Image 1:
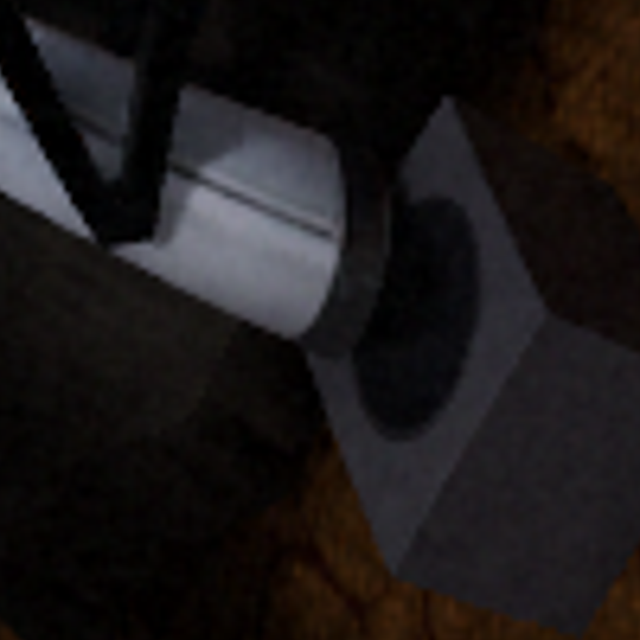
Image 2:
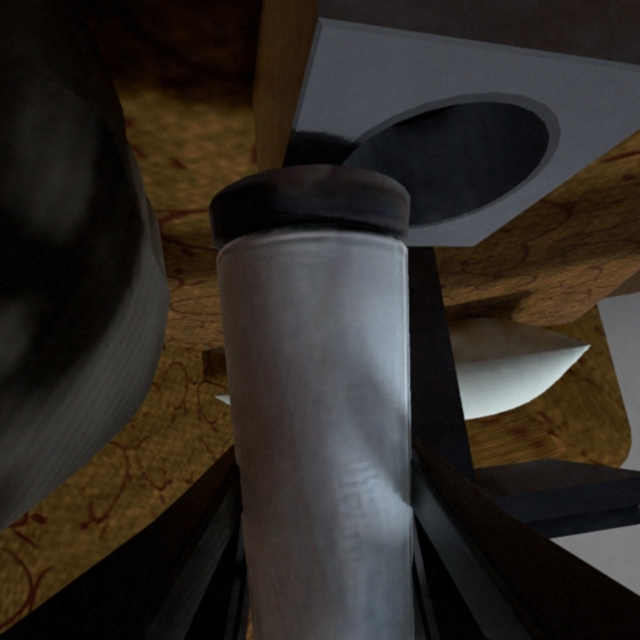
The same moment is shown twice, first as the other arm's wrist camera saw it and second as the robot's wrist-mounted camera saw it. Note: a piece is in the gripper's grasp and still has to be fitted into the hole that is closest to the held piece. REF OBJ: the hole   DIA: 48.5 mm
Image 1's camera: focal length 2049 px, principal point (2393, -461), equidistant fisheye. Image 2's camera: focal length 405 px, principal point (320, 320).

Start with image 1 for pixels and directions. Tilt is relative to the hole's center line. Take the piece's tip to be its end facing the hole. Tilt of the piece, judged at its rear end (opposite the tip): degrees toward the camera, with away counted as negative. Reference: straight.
-4°

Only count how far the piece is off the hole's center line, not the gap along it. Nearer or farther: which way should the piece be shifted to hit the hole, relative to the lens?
Nearer

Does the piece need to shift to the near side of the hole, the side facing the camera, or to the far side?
near

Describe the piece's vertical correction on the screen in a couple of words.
Move it down

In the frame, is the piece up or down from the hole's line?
It's up from the line in the frame.

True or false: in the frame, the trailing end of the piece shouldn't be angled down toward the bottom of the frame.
True

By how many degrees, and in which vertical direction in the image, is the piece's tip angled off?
4° up
